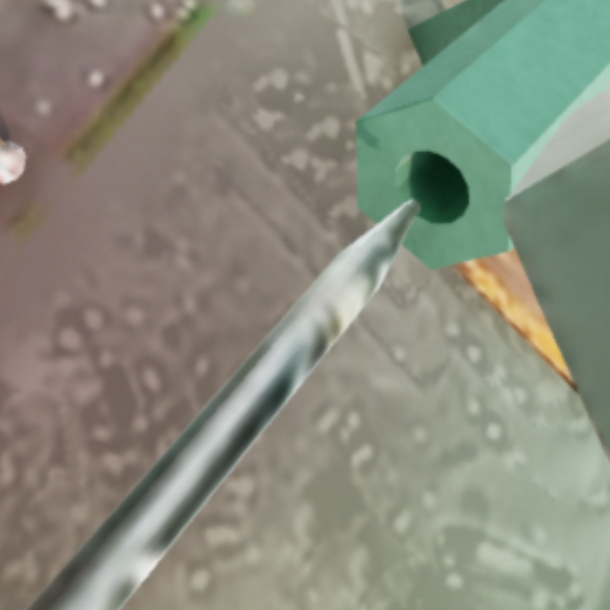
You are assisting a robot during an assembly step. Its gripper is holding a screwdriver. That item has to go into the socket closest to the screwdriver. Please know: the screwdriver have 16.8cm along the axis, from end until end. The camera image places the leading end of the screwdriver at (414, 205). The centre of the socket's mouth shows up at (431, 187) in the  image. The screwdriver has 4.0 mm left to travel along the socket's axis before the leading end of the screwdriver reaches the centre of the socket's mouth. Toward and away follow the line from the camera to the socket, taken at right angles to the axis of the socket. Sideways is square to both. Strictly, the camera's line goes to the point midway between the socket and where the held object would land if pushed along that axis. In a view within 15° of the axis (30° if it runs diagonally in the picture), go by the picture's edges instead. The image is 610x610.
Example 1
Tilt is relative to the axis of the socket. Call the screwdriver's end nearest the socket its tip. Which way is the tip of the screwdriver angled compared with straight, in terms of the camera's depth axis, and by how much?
Away from the camera, 3°

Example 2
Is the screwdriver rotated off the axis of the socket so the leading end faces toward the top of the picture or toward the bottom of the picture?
up
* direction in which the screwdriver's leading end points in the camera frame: [0.33, -0.45, 0.83]
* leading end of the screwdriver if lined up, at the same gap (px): (415, 204)
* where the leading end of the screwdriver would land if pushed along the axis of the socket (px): (430, 188)
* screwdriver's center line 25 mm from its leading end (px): (308, 331)
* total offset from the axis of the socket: 0.2 mm
